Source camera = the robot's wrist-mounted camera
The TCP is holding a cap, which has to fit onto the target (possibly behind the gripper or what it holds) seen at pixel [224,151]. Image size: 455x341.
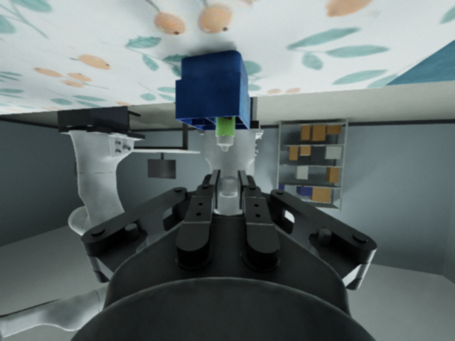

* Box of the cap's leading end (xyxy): [220, 176, 237, 178]
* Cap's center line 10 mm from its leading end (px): (228, 187)
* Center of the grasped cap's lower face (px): (228, 177)
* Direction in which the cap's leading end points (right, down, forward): [0.02, -1.00, -0.09]
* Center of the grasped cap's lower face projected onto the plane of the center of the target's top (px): (229, 151)
